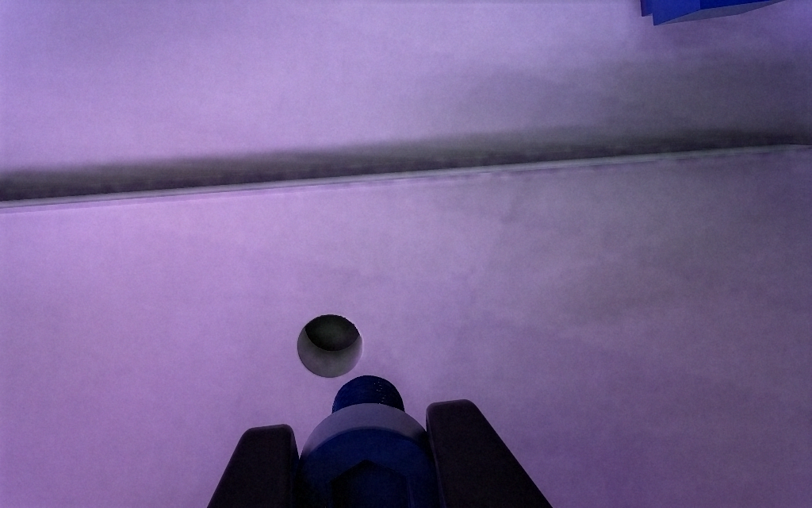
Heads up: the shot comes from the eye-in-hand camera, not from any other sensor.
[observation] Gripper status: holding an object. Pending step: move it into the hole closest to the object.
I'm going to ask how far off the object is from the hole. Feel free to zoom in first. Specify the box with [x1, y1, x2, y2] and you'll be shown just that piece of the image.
[200, 168, 540, 508]
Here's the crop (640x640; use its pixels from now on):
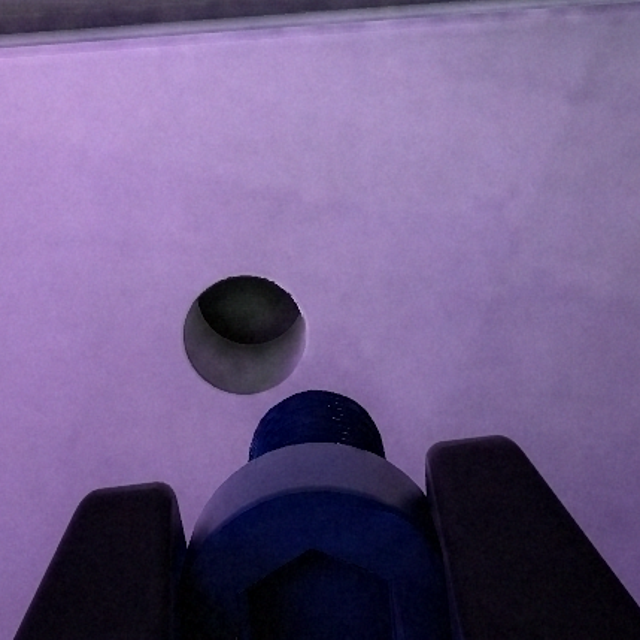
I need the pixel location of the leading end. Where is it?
[316, 453]
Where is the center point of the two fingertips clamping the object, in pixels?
[285, 526]
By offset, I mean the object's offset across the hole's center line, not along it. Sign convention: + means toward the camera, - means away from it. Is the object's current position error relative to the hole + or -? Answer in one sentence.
The error is -.
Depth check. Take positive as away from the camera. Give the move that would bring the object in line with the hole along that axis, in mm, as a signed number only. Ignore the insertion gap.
-1
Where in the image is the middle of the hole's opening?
[245, 335]
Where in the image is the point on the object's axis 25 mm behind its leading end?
[313, 597]
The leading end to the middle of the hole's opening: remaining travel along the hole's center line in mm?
Unclear when looking along the axis: roughly 17 to 30 mm. A look from the side would settle it.
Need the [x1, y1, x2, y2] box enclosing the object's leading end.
[250, 388, 383, 518]
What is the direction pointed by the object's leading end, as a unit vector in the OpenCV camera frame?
[-0.04, -0.08, 1.00]
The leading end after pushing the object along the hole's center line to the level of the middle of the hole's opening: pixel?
[313, 355]
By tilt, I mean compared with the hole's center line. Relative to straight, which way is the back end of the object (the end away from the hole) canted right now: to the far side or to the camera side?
Camera side
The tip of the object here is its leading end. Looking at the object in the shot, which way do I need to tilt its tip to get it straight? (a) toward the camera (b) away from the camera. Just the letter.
a
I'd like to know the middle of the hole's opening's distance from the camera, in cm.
11.9 cm
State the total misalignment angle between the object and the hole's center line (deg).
4°
